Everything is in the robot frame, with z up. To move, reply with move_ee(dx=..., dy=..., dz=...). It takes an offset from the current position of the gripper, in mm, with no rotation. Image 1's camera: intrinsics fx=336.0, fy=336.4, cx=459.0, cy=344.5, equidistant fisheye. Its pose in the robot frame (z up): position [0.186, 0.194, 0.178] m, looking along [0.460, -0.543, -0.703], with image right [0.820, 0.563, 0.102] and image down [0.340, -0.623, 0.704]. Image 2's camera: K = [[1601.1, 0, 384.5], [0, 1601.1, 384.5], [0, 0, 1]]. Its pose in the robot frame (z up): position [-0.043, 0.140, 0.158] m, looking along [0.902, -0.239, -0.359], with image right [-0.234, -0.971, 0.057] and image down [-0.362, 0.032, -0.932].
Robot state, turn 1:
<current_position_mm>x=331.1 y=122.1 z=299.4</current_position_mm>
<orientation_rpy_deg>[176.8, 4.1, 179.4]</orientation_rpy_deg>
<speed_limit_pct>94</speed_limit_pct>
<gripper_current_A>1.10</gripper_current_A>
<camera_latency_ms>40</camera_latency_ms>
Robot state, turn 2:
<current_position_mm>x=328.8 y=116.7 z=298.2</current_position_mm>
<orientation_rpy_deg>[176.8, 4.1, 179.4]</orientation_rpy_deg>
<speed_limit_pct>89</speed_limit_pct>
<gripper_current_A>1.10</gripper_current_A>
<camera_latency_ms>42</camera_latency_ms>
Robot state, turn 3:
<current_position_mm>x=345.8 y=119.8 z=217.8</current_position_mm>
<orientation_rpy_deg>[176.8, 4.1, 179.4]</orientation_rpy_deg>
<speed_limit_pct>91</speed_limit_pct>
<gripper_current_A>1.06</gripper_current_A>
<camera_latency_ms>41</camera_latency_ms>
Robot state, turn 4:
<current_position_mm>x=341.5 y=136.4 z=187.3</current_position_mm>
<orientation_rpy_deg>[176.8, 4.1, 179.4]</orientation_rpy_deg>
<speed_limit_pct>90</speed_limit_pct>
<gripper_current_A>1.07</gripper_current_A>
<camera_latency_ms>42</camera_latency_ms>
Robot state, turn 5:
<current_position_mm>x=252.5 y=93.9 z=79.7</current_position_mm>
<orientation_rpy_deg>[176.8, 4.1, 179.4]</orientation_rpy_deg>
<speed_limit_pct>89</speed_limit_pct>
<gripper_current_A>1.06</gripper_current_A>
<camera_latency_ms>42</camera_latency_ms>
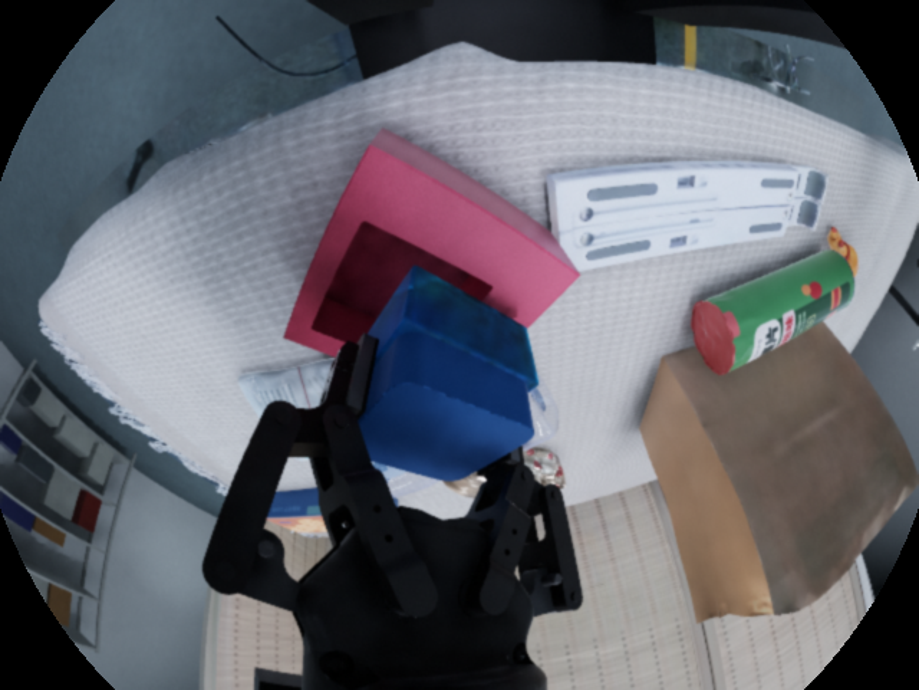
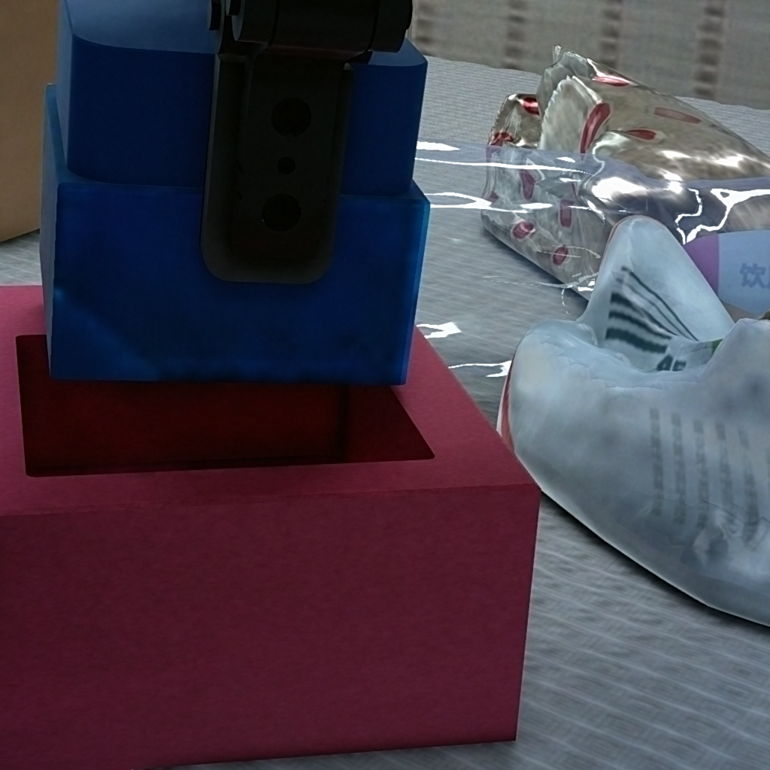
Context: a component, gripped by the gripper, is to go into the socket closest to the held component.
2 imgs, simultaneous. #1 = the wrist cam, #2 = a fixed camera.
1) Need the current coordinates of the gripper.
x=252.5 y=93.9 z=79.7
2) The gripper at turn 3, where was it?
x=345.8 y=119.8 z=217.8
